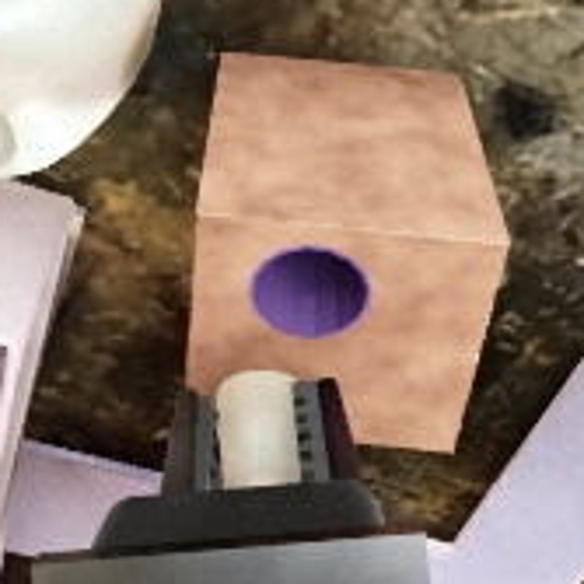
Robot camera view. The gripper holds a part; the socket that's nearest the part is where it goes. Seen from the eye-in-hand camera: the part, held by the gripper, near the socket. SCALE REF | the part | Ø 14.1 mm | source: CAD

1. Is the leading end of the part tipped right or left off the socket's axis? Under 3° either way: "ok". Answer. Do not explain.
left
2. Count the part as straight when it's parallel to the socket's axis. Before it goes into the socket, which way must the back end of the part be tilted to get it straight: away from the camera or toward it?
The back end must be tilted 13.8° toward the camera.
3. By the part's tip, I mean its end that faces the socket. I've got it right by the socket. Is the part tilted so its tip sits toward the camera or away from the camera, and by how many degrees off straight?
Tip toward the camera, 13.8°
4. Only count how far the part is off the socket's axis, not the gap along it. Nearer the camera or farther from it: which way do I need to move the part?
Nearer the camera.
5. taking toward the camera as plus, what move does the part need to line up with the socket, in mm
+11.4 mm
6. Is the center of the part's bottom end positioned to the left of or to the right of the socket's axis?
left
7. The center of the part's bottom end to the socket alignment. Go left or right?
right
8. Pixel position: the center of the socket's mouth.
(310, 293)
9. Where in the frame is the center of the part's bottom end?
(259, 391)
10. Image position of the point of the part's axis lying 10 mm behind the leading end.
(262, 451)
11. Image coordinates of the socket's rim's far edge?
(308, 335)
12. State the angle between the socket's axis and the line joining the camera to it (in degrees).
43.2°
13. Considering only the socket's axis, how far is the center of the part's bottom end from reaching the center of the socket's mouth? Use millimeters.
11.4 mm
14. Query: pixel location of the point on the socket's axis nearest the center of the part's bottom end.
(310, 343)
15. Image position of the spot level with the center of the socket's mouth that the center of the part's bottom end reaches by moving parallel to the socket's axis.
(262, 340)
